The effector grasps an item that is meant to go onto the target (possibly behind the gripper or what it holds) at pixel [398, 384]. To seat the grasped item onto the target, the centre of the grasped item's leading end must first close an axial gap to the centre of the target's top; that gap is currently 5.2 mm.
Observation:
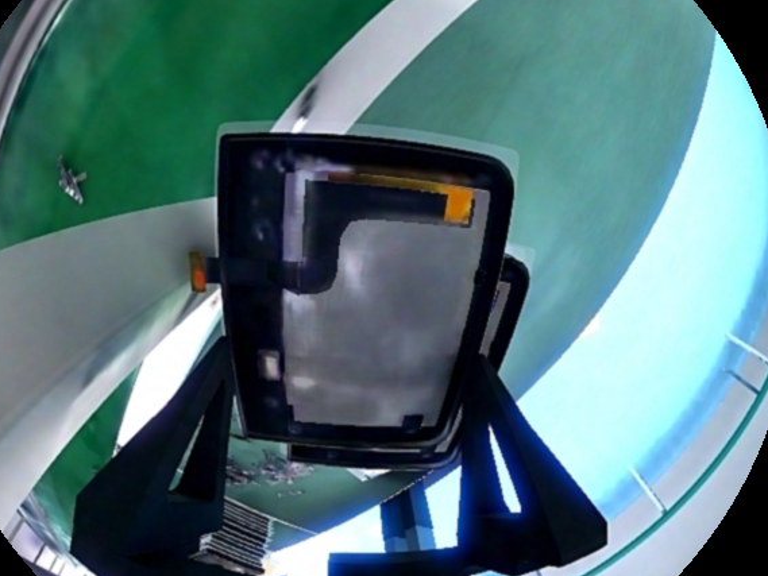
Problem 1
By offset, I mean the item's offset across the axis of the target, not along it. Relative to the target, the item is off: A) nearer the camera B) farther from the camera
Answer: A
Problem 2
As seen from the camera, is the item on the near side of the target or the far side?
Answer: near
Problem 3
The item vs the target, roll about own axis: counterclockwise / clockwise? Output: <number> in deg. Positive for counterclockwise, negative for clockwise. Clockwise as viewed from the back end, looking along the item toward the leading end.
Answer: 4.2
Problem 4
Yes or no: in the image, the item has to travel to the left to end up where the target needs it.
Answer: No
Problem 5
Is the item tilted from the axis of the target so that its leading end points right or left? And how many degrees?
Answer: 1.1° right
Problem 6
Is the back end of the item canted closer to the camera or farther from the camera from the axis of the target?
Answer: Farther
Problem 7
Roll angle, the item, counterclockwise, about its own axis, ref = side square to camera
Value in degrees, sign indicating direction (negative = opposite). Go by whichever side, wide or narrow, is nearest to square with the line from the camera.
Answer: -5.3
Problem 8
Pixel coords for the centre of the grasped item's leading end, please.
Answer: (355, 320)
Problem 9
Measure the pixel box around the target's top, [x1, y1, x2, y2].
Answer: [286, 221, 536, 469]
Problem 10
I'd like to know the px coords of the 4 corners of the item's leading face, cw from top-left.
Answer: (217, 123), (520, 151), (447, 441), (240, 429)
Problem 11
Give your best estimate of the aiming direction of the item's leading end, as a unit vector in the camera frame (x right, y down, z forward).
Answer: [-0.01, -0.33, 0.94]
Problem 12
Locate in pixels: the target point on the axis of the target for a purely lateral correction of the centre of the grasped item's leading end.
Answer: (400, 392)
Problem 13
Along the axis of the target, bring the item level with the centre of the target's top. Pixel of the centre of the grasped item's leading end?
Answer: (355, 314)
